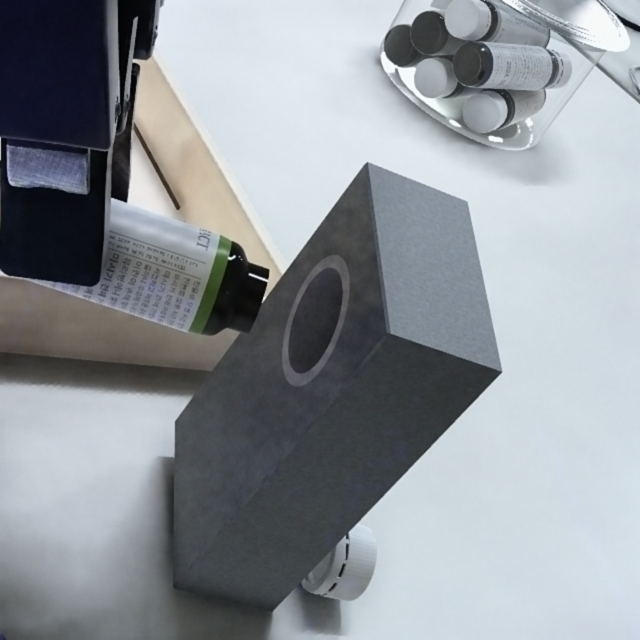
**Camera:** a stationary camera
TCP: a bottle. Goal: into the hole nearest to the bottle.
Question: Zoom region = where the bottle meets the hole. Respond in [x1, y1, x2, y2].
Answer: [110, 170, 450, 510]
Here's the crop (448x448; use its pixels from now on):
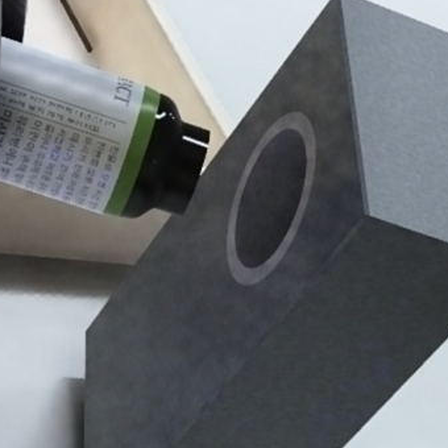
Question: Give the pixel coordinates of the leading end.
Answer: (194, 173)
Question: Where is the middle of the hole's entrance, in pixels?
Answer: (269, 198)
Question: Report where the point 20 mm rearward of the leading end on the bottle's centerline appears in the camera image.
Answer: (86, 137)
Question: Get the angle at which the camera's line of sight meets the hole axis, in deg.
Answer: 67
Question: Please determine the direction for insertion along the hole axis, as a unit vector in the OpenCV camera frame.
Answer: [0.87, 0.29, 0.39]
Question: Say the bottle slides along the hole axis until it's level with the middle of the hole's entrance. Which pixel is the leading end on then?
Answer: (269, 198)
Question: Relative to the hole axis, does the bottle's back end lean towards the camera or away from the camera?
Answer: Away
